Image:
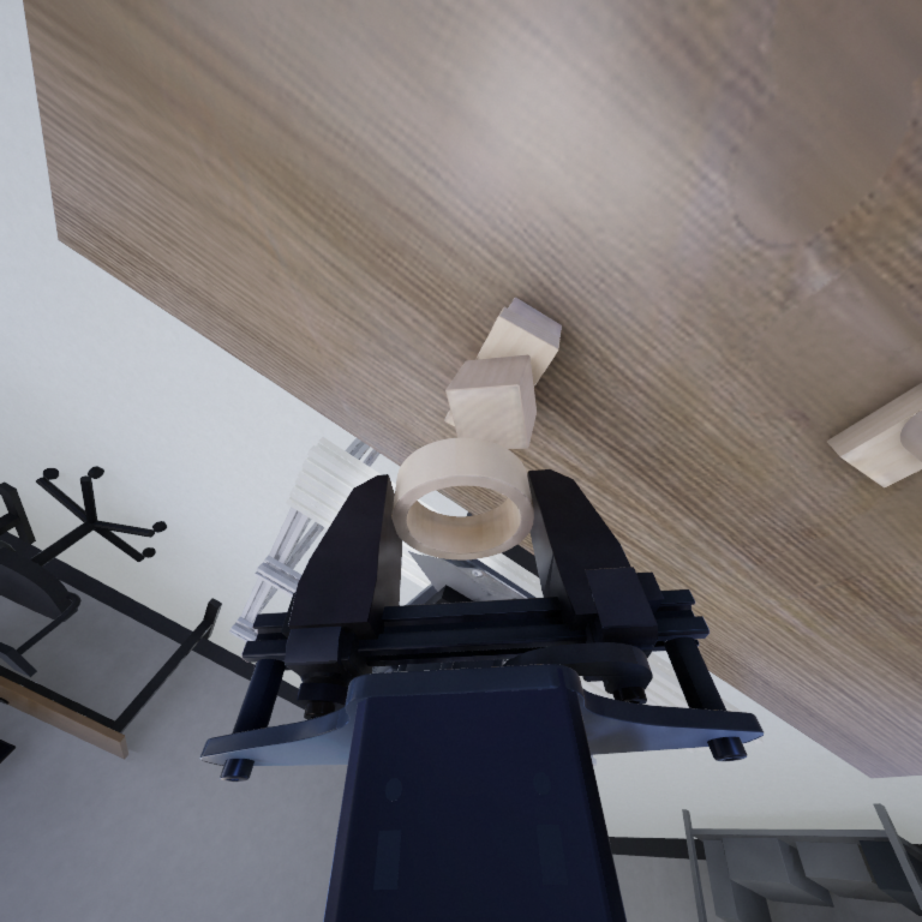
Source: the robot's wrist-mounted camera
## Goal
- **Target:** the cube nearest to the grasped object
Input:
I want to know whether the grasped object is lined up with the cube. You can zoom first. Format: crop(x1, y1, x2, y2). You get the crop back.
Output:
crop(330, 320, 610, 600)
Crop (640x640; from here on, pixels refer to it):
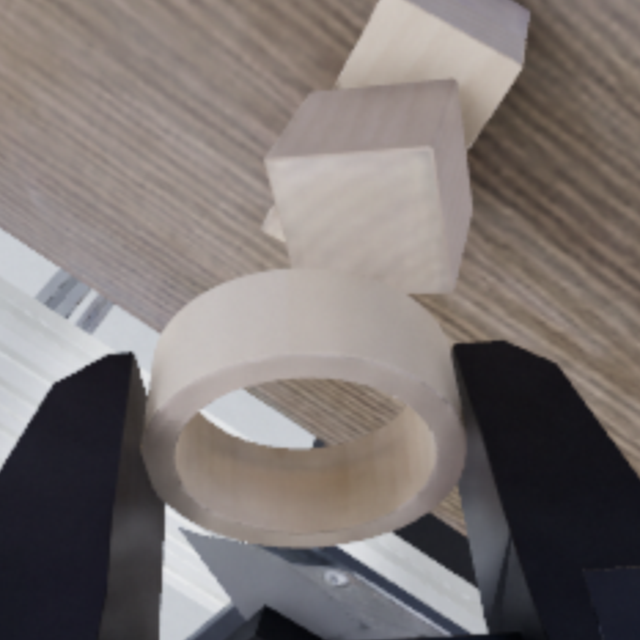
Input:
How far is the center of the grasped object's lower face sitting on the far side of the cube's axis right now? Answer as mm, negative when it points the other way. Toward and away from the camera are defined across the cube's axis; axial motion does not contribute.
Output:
2
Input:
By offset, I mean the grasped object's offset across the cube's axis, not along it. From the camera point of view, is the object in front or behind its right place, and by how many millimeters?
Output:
Behind, 2 mm
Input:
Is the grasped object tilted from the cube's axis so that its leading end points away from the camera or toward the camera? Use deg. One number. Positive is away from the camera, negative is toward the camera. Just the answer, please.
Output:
-3
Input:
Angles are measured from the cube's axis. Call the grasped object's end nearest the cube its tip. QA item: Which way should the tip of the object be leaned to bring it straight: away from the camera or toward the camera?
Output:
The tip should be leaned 3° away from the camera.
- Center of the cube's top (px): (359, 228)
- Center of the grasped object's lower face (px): (302, 376)
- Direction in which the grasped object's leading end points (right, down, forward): [-0.02, -0.70, 0.71]
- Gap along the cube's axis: 39 mm
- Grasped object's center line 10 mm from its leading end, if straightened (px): (283, 424)
